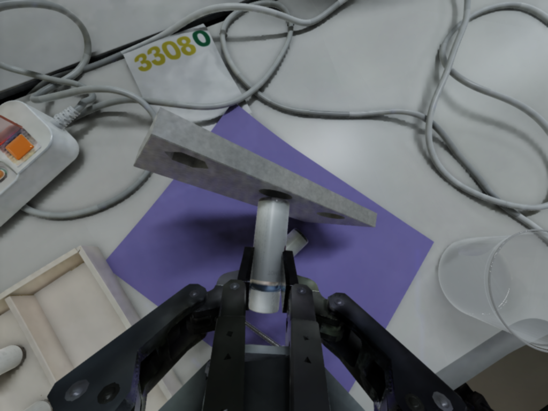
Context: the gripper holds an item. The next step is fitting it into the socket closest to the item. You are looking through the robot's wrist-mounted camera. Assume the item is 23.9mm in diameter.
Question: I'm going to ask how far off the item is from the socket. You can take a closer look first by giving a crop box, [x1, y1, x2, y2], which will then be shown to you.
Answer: [190, 150, 340, 300]
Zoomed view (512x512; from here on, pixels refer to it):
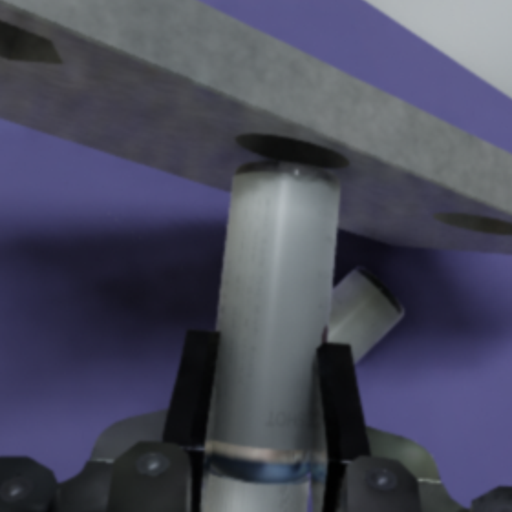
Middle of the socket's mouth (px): [292, 152]
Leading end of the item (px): [287, 171]
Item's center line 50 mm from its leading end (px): [265, 402]
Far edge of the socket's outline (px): [289, 163]
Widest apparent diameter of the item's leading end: 105 px
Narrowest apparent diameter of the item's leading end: 22 px
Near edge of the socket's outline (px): [295, 138]
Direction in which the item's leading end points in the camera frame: [0.10, -0.98, 0.19]
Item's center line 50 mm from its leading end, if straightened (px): [237, 397]
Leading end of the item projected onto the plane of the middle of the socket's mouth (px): [290, 158]
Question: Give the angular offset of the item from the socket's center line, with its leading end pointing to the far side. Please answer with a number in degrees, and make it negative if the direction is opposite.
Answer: 1
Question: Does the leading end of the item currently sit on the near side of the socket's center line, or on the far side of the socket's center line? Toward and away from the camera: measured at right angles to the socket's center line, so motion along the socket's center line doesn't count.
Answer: Far side
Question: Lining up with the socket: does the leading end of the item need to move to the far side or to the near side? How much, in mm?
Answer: Near side, 7.2 mm
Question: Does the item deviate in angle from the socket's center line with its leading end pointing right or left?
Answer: Left
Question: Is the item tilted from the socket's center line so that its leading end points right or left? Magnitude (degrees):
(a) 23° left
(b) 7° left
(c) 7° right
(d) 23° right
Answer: b
